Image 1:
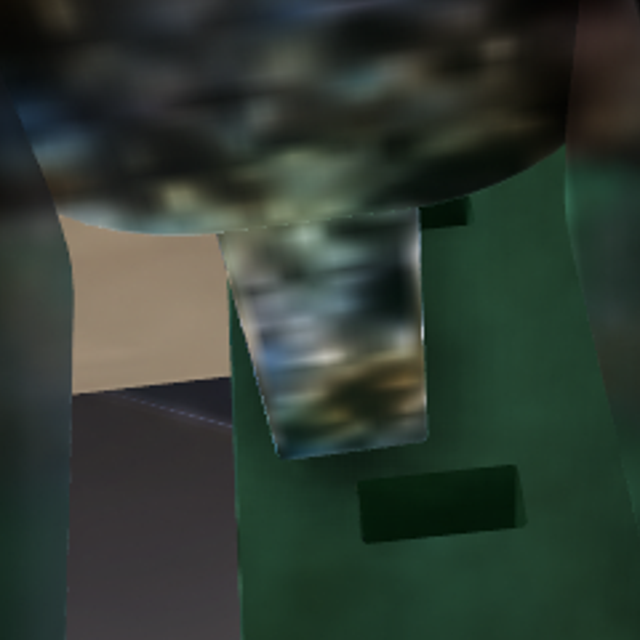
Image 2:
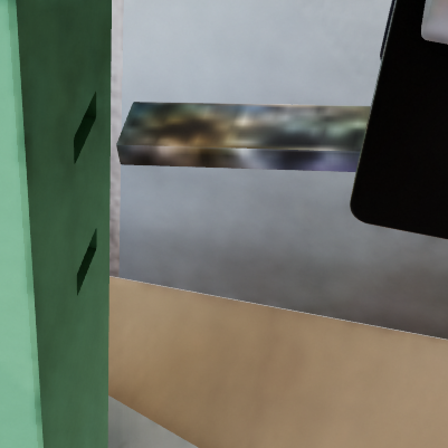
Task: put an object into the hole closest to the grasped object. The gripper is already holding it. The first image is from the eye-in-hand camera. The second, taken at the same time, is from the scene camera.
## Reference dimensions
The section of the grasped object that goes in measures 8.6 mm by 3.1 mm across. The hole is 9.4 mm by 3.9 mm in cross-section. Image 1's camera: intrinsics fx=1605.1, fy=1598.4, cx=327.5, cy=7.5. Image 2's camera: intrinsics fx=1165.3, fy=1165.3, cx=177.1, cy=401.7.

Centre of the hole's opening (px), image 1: (440, 503)
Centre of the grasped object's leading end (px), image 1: (350, 425)
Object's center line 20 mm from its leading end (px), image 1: (329, 277)
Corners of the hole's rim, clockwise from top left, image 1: (355, 480), (517, 463), (528, 526), (361, 544)
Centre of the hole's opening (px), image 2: (85, 127)
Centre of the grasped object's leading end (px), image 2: (126, 132)
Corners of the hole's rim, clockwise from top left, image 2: (96, 89), (96, 117), (74, 165), (73, 138)
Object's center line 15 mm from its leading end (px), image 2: (249, 136)
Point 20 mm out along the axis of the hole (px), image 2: (255, 159)
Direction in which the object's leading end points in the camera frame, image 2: [-0.97, -0.08, 0.25]
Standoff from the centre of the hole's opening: 3.8 mm
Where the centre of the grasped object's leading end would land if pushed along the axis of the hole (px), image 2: (96, 127)
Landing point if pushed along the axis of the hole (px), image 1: (354, 459)

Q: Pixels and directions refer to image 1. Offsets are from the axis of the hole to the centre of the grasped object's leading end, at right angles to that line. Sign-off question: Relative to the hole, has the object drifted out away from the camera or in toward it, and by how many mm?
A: Out away from the camera, 3.2 mm

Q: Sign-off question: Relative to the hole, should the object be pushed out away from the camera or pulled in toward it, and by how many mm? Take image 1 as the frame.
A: In toward the camera, 3.2 mm

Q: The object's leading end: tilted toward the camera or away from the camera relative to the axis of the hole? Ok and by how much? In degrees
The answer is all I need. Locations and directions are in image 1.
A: Away, 11 degrees

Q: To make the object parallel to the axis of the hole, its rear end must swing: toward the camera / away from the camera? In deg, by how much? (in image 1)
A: Away, 11 degrees

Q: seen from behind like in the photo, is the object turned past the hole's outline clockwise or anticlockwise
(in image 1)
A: anticlockwise

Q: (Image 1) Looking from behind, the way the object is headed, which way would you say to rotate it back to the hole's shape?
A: Clockwise.

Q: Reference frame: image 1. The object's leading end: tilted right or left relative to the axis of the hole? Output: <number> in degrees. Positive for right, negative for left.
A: 0

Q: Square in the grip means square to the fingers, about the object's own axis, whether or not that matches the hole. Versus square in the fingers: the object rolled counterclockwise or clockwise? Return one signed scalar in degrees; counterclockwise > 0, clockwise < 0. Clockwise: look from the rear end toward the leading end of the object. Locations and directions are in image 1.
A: 1

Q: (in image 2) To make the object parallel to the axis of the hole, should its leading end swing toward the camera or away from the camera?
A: Toward

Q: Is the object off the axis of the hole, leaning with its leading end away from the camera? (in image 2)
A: Yes
